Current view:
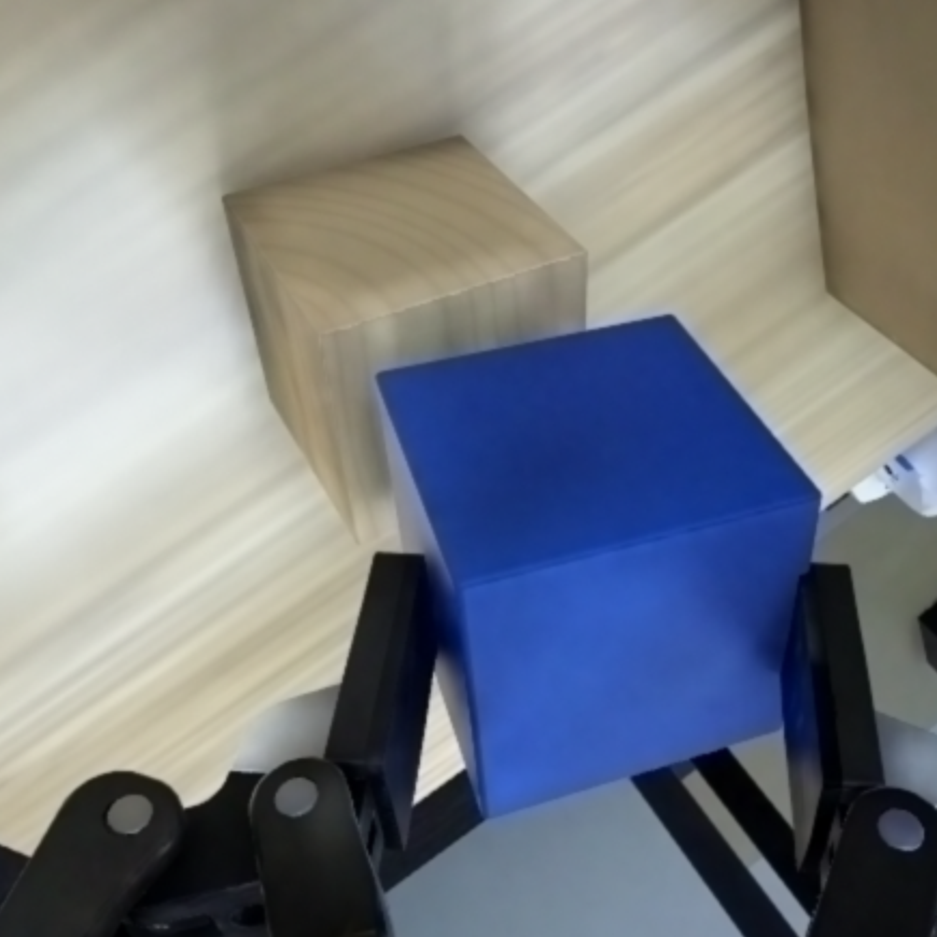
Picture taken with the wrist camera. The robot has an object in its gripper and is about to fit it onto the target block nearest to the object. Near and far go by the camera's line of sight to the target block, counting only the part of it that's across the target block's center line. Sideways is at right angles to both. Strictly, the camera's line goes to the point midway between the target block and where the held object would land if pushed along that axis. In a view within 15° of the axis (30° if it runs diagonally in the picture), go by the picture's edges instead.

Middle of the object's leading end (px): (534, 463)
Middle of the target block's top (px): (469, 406)
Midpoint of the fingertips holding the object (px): (611, 579)
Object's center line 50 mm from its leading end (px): (640, 664)
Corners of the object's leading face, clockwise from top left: (372, 369), (673, 310), (662, 536), (409, 600)
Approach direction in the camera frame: [-0.51, -0.62, 0.60]
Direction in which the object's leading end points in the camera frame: [-0.33, -0.61, 0.72]

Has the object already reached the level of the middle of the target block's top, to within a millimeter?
No
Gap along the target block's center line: 19.1 mm
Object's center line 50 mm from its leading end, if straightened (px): (697, 662)

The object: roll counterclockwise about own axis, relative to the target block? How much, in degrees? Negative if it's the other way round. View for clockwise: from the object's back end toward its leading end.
-0.6

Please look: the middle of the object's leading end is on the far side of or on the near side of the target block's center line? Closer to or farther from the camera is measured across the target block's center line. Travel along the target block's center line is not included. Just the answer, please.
Far side

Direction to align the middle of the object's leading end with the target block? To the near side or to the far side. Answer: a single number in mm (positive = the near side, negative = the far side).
1.8

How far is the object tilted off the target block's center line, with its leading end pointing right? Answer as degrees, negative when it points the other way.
7.6

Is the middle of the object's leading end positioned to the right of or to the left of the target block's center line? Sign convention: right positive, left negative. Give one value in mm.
2.8

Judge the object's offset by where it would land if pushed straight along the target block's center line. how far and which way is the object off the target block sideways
2.8 mm right

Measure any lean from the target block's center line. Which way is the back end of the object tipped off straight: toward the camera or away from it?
The back end is tipped toward the camera.

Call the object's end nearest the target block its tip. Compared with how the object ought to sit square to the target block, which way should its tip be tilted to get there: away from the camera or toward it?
Toward it

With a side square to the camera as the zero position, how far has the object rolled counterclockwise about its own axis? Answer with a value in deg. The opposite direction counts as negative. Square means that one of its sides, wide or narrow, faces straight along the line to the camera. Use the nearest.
-19.4
